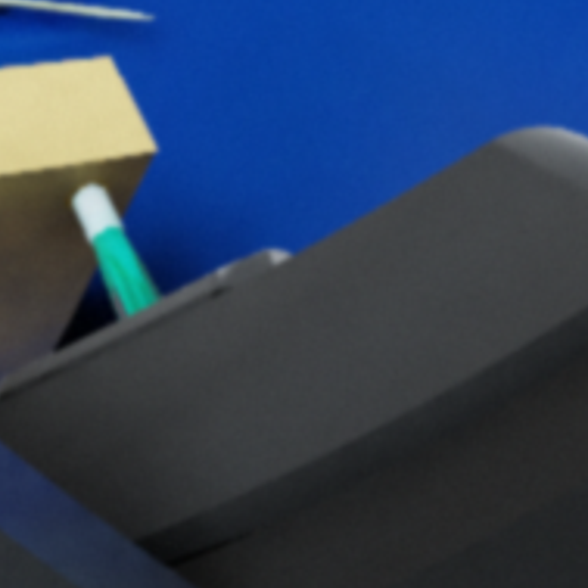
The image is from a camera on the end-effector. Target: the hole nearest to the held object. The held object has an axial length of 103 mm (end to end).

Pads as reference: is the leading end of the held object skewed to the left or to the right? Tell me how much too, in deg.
left, 2°
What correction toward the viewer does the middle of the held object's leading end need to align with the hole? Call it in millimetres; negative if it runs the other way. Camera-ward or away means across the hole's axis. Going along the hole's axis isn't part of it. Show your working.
Leading end at (85, 191), hole at (86, 196)
Gap along the axis ≈ 1.8 mm
Pushed straight in, it lands at (81, 181)
Its miss has a component of 15.4 px toward the viewer
Scale that way ≈ 3.12 px/mm
Offset = 15.4 / 3.12 = 4.9 mm
Answer: -4.9
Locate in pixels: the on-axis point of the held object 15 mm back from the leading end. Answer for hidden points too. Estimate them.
(124, 275)
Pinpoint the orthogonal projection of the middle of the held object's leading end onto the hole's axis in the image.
(91, 205)
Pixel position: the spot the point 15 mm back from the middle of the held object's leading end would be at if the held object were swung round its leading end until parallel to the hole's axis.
(122, 273)
